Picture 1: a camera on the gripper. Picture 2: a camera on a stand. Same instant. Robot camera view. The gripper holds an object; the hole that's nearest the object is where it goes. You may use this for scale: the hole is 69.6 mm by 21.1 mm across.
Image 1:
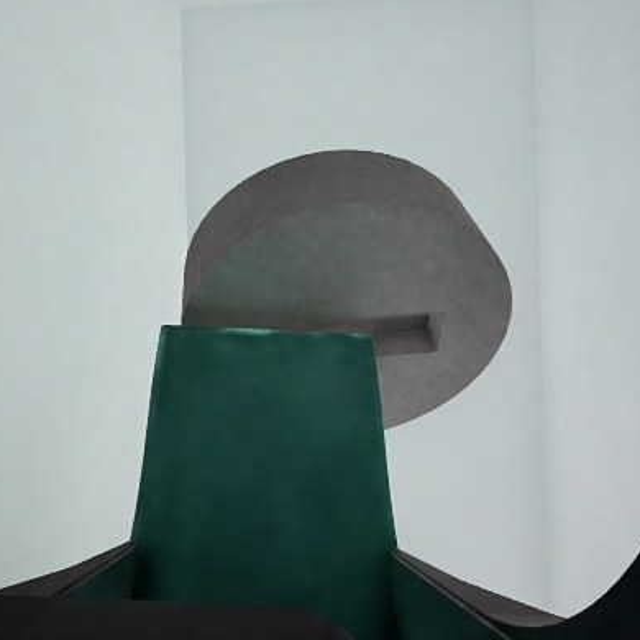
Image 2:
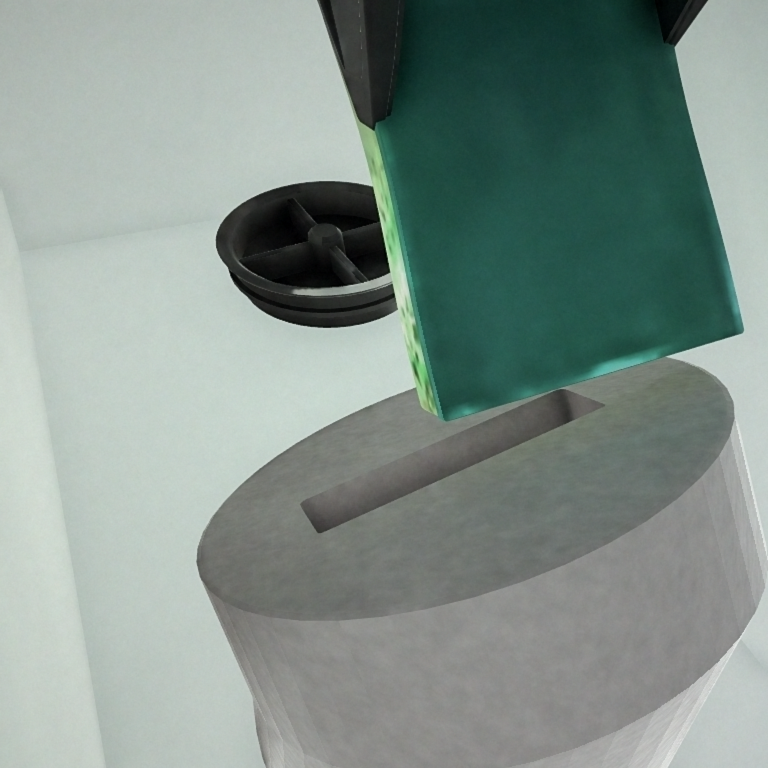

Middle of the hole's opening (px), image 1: (347, 339)
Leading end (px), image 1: (265, 345)
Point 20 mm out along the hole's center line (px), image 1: (359, 387)
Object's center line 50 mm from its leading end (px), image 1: (262, 511)
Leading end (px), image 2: (580, 374)
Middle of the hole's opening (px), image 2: (450, 454)
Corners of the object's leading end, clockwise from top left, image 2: (421, 413), (696, 330), (747, 333), (444, 424)
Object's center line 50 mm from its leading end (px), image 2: (526, 144)
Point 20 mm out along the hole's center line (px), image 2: (423, 373)
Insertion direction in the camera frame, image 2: [0.32, 0.91, 0.27]
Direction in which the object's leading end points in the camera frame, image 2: [0.26, 0.96, 0.13]
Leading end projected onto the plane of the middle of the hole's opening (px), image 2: (591, 413)
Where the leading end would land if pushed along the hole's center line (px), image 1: (262, 324)

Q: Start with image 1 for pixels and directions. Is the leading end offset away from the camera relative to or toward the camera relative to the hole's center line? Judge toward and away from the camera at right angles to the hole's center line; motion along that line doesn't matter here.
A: Toward

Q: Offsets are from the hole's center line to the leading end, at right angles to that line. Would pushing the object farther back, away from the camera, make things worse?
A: No

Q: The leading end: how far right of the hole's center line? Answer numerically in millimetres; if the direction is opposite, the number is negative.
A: -28.4

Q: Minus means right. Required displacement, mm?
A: -28.4 mm

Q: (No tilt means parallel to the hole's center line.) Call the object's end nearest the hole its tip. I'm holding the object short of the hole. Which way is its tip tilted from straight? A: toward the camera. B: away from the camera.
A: A

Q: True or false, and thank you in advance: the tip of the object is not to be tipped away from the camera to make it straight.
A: False

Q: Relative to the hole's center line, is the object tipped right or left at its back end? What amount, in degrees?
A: Left, 7°

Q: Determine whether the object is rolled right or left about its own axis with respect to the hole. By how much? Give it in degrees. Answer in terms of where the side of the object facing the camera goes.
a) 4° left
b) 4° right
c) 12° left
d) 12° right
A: b

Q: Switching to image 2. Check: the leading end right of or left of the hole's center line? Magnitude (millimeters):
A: Right, 32.3 mm
